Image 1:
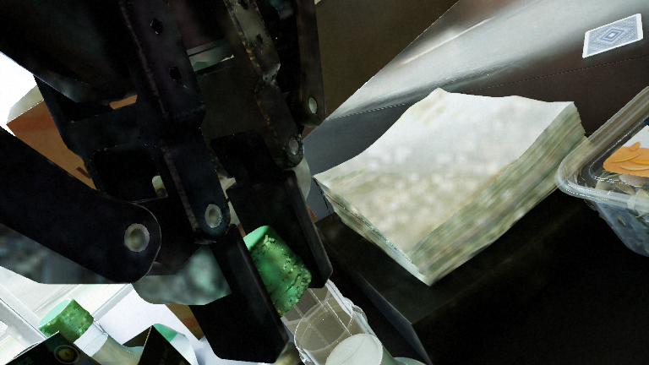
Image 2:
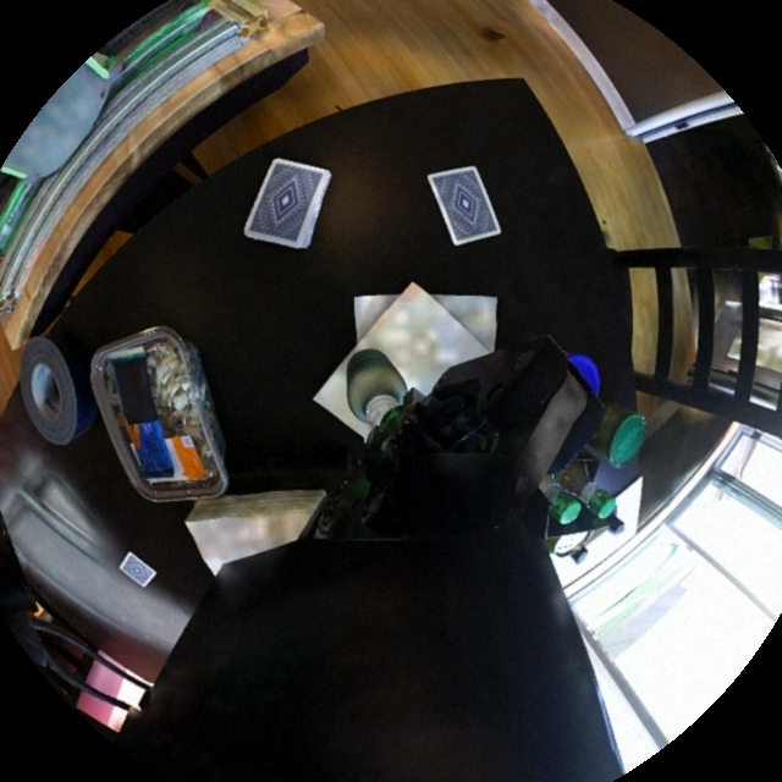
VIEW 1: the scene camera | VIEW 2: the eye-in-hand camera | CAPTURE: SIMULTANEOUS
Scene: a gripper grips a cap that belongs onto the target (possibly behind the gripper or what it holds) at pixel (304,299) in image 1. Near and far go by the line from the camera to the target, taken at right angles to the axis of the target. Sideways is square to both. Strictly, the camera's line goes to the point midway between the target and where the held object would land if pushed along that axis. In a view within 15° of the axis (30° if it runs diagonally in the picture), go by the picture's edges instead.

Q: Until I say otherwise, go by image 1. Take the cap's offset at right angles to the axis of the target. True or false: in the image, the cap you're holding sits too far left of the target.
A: True
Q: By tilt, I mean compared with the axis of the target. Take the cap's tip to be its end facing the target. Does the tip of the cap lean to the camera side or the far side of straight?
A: It leans to the camera side, by 13°.
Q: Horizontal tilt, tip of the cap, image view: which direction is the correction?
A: Left
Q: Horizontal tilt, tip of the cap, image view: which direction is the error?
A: Right
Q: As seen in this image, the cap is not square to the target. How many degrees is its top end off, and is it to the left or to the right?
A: 3 degrees, to the left
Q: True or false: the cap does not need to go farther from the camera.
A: False
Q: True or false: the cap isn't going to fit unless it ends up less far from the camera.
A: False
